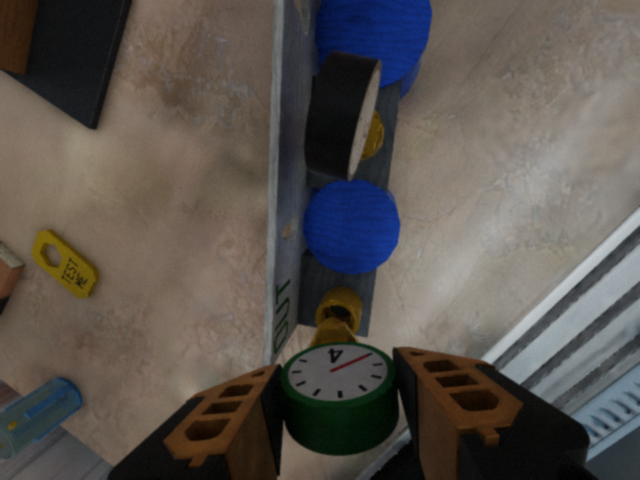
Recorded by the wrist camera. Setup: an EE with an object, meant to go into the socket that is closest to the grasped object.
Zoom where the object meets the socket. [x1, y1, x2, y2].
[260, 290, 380, 410]
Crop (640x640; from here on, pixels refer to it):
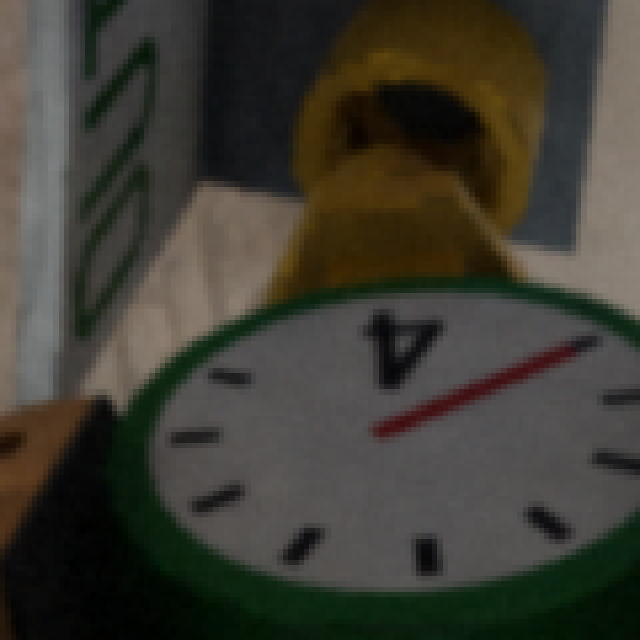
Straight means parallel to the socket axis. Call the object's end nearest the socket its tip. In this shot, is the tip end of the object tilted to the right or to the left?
It's tilted to the left.
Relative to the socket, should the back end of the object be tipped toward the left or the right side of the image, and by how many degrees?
Toward the left side, 11 degrees
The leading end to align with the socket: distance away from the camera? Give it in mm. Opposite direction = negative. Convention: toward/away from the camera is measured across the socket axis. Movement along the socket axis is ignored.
-0.8
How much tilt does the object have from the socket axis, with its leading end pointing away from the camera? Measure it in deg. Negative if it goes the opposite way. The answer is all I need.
+11
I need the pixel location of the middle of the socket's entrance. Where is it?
[409, 165]
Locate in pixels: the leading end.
[385, 200]
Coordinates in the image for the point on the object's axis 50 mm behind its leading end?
[412, 441]
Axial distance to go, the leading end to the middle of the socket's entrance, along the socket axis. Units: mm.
7.9 mm
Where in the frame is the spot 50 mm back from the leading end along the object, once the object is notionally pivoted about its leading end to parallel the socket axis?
[276, 499]
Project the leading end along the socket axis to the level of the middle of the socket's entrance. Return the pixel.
[397, 167]
